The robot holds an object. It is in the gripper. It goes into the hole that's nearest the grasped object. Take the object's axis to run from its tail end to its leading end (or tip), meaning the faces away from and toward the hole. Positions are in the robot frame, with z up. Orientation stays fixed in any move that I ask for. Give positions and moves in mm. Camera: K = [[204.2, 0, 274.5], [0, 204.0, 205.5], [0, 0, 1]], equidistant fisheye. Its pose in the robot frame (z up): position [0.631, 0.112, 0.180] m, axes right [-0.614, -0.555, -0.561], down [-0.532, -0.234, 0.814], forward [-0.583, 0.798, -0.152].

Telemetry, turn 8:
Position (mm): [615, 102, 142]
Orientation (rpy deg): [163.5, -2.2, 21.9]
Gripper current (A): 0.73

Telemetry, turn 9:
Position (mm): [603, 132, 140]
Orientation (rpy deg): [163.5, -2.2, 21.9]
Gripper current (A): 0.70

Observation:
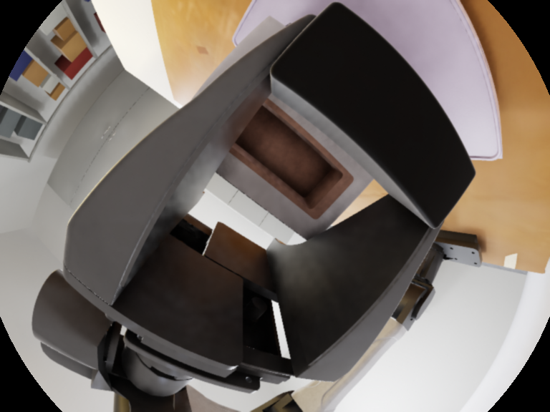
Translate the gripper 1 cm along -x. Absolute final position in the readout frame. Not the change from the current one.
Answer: [593, 132, 140]

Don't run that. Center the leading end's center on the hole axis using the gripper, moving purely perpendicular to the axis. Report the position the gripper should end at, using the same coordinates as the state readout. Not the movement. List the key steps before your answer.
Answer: Now at [603, 132, 140]
Move by [2, 11, 21]
x: 603 + 2 = 605
y: 132 + 11 = 143
z: 140 + 21 = 161
Answer: [605, 143, 161]

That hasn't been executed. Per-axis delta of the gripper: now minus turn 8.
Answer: [-12, 30, -2]
